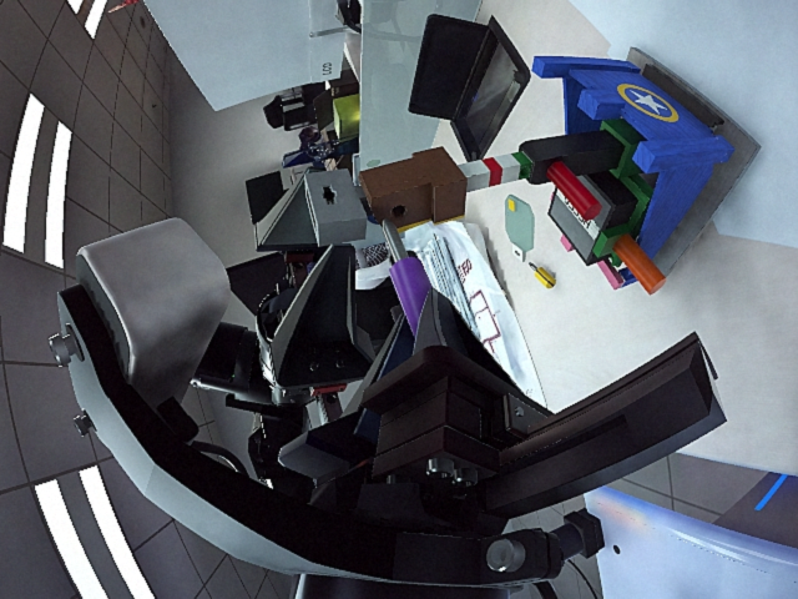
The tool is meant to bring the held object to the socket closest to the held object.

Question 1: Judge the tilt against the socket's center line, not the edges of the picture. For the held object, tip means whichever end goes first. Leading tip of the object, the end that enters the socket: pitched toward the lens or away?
Toward the lens
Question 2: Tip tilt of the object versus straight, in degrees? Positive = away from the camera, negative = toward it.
-4°
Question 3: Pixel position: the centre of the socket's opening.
[398, 211]
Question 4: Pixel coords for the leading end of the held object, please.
[385, 220]
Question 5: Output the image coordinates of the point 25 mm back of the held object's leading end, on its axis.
[401, 258]
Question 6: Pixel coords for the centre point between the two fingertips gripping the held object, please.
[427, 308]
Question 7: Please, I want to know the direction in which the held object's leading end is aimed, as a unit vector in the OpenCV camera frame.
[-0.32, -0.83, 0.46]
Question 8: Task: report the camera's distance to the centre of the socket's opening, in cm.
19.3 cm
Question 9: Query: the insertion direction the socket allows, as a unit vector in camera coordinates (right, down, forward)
[-0.32, -0.79, 0.52]
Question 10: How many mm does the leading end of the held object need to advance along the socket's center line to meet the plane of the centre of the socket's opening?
4.2 mm
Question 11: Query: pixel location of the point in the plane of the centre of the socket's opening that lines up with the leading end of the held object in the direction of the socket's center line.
[383, 215]
